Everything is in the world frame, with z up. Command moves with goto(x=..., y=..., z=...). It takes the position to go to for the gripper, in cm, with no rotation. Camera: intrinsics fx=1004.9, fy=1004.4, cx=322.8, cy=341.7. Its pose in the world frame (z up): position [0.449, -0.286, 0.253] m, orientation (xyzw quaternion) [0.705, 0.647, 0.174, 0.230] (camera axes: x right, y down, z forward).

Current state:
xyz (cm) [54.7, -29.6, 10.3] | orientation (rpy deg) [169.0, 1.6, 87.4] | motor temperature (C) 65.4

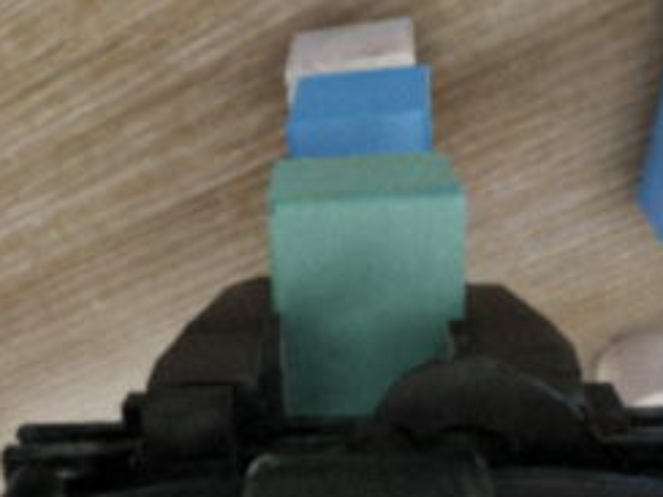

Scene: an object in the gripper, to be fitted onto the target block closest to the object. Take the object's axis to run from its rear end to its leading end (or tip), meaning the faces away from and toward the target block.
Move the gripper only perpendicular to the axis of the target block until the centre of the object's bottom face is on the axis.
goto(x=55.2, y=-29.6, z=10.3)
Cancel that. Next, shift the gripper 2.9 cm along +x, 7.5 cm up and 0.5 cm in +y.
goto(x=57.6, y=-29.1, z=17.8)
